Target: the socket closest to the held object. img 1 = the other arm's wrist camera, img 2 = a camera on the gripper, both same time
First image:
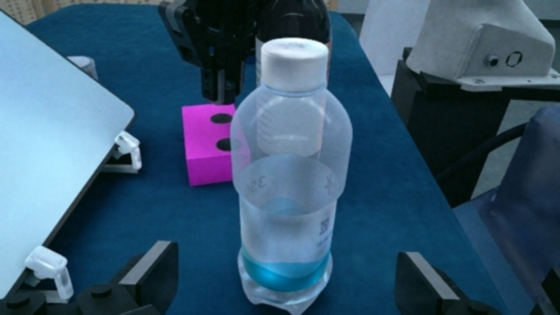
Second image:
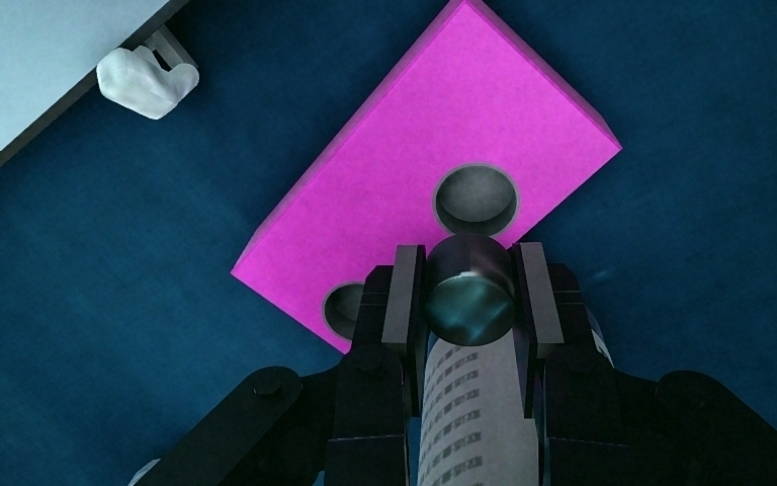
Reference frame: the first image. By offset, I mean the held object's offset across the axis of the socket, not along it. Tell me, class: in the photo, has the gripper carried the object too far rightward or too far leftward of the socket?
It has carried it too far rightward.

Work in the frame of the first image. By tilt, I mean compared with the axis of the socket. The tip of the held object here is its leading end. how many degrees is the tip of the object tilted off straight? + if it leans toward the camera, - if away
-3°

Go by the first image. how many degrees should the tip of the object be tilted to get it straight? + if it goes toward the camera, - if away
+3°

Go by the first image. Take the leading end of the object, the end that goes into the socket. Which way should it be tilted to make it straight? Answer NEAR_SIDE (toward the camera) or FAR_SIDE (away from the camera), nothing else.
NEAR_SIDE

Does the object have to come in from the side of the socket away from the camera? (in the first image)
No

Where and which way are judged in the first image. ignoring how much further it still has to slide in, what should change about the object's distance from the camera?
make it farther

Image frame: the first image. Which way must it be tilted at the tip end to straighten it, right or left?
right

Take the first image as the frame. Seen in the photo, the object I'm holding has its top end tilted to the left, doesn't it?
No

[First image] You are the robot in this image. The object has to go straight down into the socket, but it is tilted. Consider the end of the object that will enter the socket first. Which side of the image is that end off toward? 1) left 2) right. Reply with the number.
1
